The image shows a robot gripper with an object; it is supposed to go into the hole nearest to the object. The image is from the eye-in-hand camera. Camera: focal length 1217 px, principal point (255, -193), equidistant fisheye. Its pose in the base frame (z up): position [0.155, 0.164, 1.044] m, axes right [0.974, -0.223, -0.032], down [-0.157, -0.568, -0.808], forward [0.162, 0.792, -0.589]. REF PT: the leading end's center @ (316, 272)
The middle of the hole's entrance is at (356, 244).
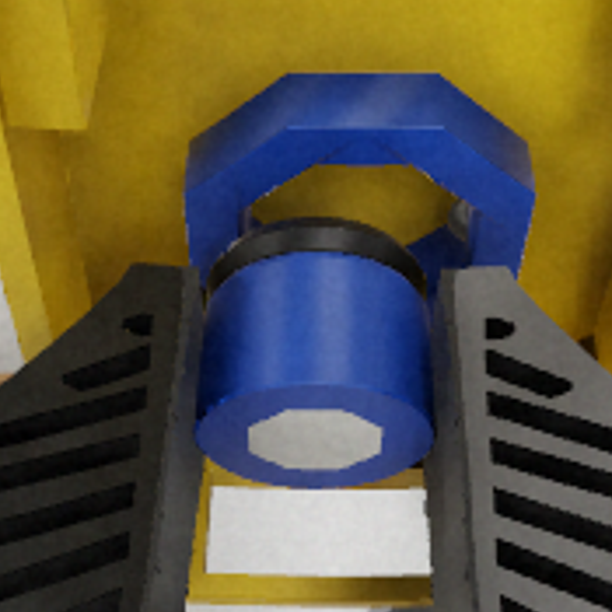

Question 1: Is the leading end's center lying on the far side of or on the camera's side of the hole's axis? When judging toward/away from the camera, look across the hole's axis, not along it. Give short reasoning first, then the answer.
Leading end at (316, 272), hole at (356, 244)
Gap along the axis ≈ 5.5 mm
Pushed straight in, it lands at (316, 231)
Its miss has a component of 14.0 px towards the camera
Scale that way ≈ 5.85 px/mm
Offset = 14.0 / 5.85 = 2.4 mm
Answer: Camera's side
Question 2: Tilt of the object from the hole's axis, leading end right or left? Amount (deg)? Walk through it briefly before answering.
Leading end at (316, 272)
10 mm back along its center line: (315, 355)
If it were straight, that would be at (316, 354)
The difference has a component of 0.7 px left
At about 10.51 px/mm, that's 0.7 / 10.51 = 0.1 mm
Its rear end leans asin(0.1 / 10) = 1° that way, so its leading end points right
Answer: Right, 1°
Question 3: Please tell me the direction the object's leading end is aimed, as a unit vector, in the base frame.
[0.26, 0.96, -0.06]
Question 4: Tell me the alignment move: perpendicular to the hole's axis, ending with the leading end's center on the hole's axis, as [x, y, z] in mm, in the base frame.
[4.0, -1.3, -2.3]
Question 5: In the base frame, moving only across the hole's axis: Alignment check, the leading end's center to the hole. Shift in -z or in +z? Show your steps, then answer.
Move right ≈ 4.2 mm, along [0.97, -0.25, 0.03]
Move away from the camera ≈ 2.4 mm, along [0.00, -0.09, -1.00]
z: 4.2 × 0.03 + 2.4 × -1.0 = -2.3 mm
Answer: -z
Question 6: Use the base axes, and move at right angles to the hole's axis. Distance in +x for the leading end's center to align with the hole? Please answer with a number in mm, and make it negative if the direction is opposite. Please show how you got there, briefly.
Move right ≈ 4.2 mm, along [0.97, -0.25, 0.03]
Move away from the camera ≈ 2.4 mm, along [0.00, -0.09, -1.00]
x: 4.2 × 0.97 + 2.4 × 0.0 = 4.1 mm
Answer: 4.1
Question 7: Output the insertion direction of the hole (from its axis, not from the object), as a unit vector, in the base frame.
[0.25, 0.96, -0.09]
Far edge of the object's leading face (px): (318, 327)
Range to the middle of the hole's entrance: 13.1 cm
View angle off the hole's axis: 52°
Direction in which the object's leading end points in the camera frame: [0.04, -0.54, 0.84]
